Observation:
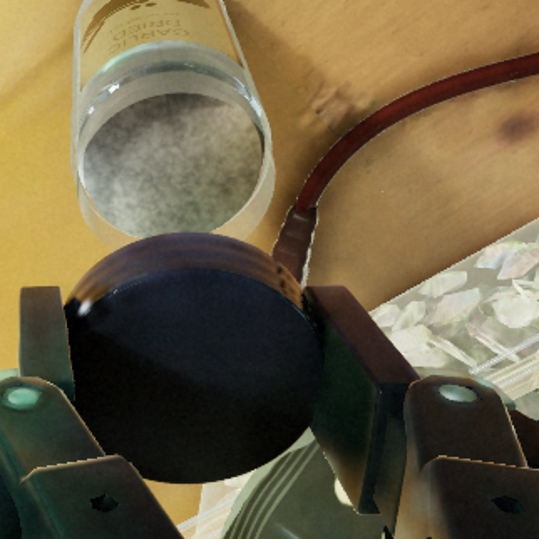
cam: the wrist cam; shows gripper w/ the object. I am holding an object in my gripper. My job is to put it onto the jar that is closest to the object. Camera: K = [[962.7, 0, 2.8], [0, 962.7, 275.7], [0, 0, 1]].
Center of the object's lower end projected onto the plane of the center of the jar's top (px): [165, 219]
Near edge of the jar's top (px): [159, 83]
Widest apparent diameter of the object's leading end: 256 px
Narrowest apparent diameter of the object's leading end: 207 px
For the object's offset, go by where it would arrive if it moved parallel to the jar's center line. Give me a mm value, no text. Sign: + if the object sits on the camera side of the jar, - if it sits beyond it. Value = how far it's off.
-12.4
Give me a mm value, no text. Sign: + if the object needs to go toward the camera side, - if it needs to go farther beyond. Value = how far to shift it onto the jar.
12.4
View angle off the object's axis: 35°
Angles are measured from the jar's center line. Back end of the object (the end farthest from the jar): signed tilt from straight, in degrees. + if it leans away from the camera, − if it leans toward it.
-2°
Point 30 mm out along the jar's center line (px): [184, 241]
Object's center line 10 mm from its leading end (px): [187, 375]
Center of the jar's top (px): [171, 165]
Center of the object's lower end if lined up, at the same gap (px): [190, 281]
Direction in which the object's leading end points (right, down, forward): [0.08, -0.52, 0.85]
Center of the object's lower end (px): [182, 341]
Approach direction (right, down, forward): [0.07, -0.55, 0.83]
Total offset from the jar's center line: 12.7 mm
